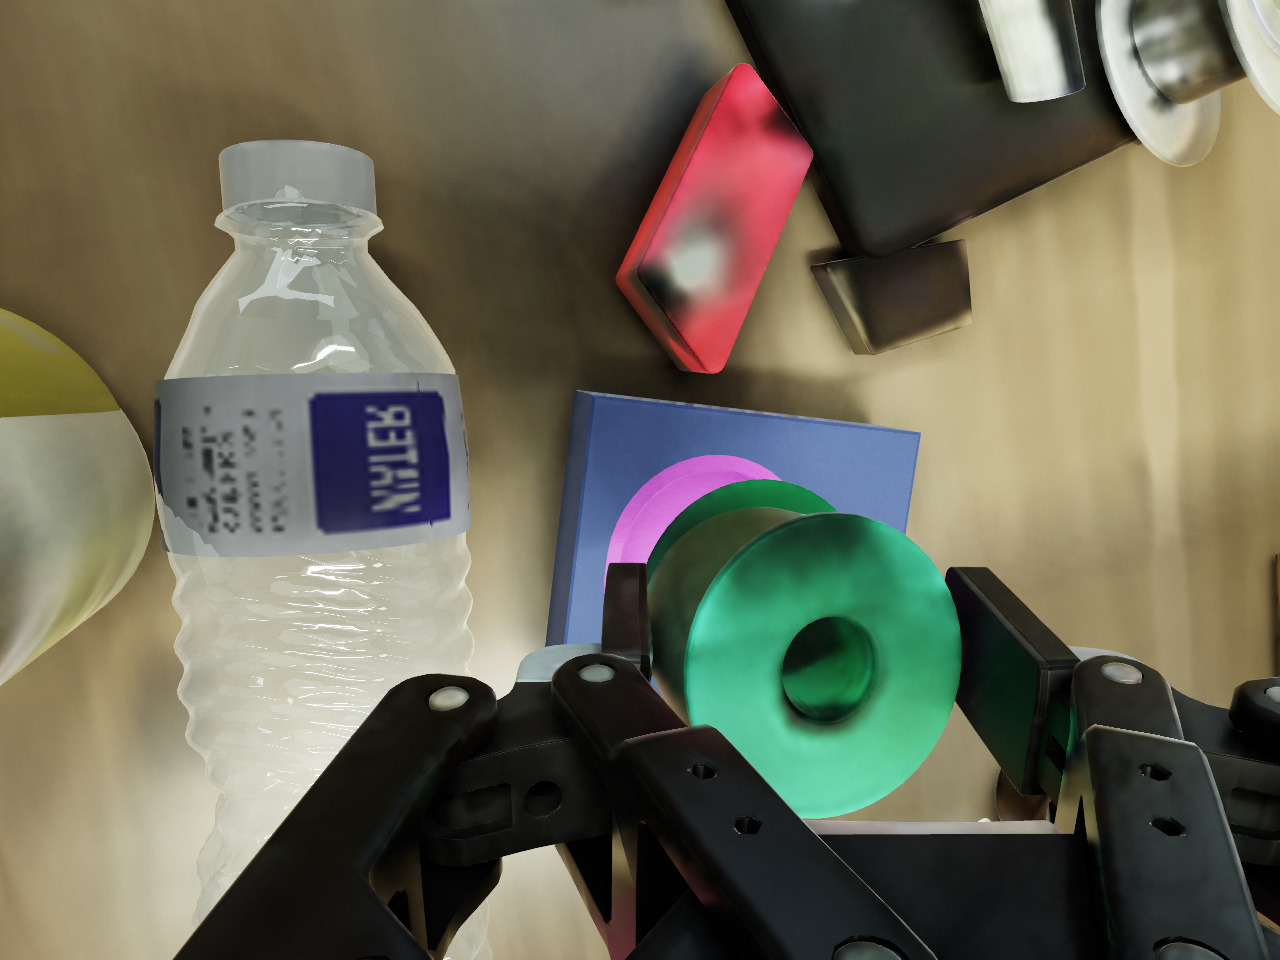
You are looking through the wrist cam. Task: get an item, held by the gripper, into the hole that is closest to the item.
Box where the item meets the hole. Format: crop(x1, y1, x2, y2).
crop(430, 410, 900, 880)
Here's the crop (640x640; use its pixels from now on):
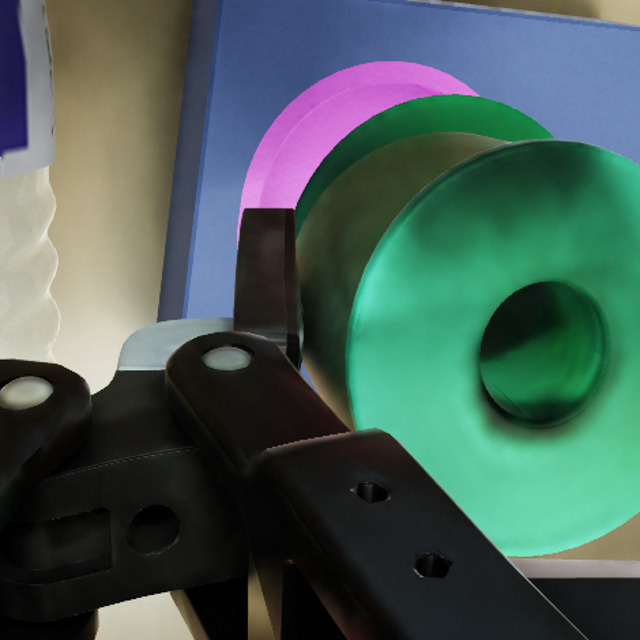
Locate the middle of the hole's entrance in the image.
x=383, y=215
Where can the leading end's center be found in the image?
x=442, y=264
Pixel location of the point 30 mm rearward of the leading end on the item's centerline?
x=526, y=330
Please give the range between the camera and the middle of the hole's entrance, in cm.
24.5 cm
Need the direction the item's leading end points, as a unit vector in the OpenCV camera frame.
[-0.23, -0.14, 0.96]
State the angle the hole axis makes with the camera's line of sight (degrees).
22°
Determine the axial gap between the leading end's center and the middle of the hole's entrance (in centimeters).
5.7 cm
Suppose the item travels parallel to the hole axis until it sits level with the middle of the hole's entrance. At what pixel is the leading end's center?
x=339, y=184
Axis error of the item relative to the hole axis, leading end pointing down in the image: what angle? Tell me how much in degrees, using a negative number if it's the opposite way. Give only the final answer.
0
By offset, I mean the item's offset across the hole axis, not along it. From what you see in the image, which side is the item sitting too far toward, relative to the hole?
The left
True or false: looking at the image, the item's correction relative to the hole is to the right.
True
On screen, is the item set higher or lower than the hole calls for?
higher
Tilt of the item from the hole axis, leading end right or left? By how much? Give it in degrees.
0°
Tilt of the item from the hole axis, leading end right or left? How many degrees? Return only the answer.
0°
